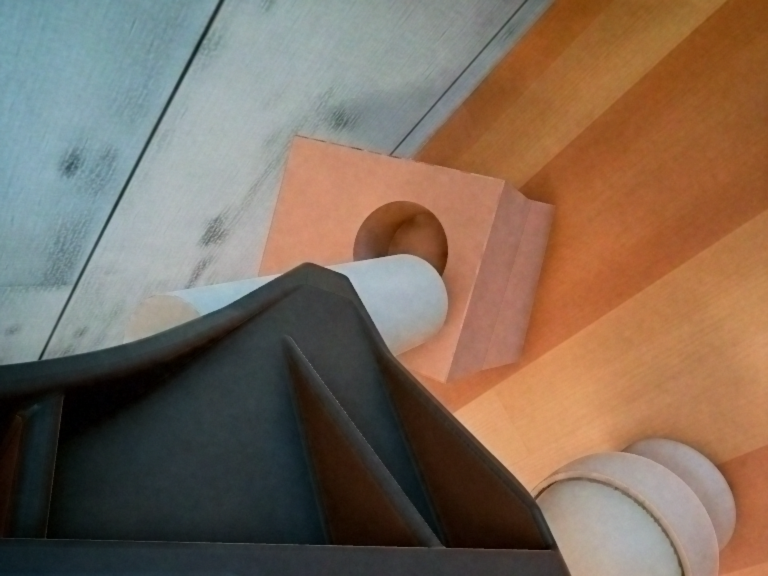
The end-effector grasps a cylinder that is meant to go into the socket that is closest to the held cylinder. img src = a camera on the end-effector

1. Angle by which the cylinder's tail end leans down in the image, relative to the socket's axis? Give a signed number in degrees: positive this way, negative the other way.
9
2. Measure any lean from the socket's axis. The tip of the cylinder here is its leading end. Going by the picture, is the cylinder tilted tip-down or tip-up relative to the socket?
tip-up
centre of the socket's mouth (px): [398, 252]
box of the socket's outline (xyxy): [353, 200, 447, 303]
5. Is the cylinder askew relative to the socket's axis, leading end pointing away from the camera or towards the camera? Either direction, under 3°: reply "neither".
towards
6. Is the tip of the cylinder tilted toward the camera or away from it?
toward
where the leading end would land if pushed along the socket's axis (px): [409, 300]
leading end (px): [406, 300]
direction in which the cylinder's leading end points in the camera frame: [0.51, -0.13, 0.85]
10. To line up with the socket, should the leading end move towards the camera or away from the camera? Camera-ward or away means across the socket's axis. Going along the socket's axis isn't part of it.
away
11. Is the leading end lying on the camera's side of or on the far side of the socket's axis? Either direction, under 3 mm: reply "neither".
camera's side
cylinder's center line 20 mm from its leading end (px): [372, 310]
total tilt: 11°
